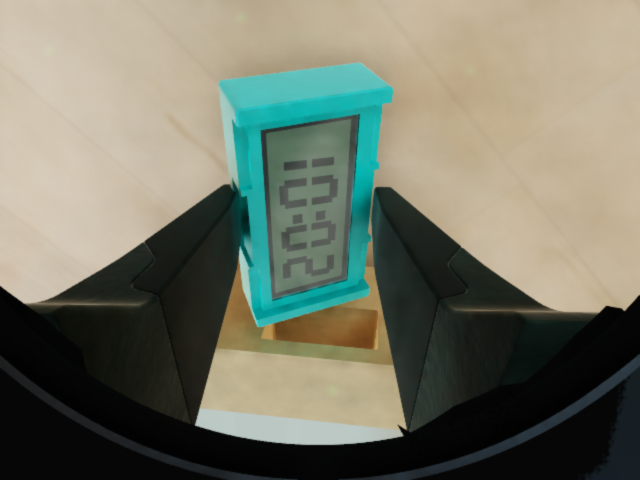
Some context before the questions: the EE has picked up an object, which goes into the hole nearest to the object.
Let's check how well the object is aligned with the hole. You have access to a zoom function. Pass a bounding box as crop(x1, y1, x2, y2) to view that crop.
crop(110, 0, 500, 390)
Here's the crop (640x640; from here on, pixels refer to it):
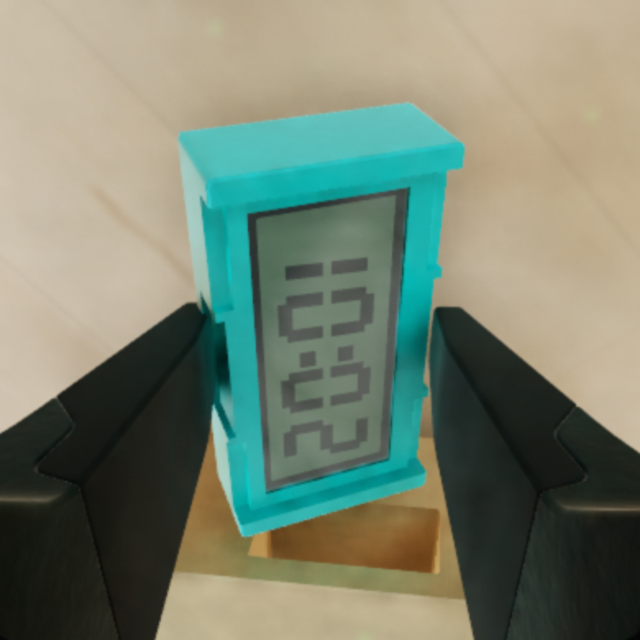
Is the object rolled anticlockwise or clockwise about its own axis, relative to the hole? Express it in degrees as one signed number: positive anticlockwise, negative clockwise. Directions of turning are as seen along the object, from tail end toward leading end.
28
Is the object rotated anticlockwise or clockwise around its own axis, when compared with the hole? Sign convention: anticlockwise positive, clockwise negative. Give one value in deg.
28
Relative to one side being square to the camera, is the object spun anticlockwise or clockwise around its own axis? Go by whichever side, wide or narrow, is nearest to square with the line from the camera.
Anticlockwise
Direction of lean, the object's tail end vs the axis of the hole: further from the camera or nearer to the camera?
Nearer
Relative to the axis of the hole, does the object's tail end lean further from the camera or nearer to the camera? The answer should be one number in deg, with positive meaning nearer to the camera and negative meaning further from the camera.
6
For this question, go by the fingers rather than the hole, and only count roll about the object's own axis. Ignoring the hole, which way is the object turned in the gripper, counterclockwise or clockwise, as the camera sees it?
It's turned counterclockwise in the gripper.
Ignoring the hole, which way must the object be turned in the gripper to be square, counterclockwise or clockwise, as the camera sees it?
It must be turned clockwise in the gripper.
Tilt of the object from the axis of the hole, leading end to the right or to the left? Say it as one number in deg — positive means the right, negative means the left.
0
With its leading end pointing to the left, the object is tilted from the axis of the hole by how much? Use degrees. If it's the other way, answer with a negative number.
0
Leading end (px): [320, 479]
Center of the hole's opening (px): [347, 531]
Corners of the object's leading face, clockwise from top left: [216, 473], [388, 428], [425, 486], [241, 539]
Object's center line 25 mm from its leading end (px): [320, 368]
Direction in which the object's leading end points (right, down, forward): [-0.02, 0.77, 0.64]
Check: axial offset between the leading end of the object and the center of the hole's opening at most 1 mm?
No
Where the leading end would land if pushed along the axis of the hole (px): [320, 532]
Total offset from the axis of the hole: 5.0 mm
